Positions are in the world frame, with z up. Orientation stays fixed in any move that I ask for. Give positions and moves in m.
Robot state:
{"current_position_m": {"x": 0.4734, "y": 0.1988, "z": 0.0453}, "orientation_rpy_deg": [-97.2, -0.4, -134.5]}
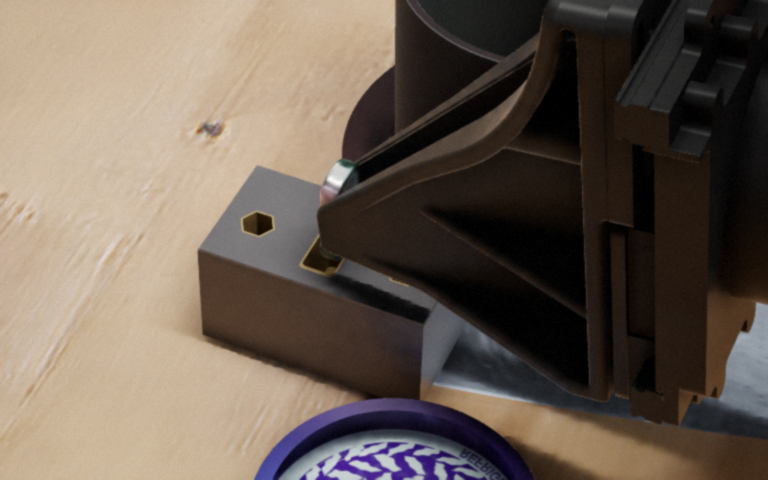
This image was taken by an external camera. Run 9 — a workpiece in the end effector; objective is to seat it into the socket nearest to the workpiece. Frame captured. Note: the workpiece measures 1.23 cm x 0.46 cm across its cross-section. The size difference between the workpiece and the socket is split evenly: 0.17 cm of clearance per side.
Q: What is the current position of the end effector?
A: {"x": 0.4734, "y": 0.1988, "z": 0.0453}
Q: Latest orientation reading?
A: [-97.2, -0.4, -134.5]
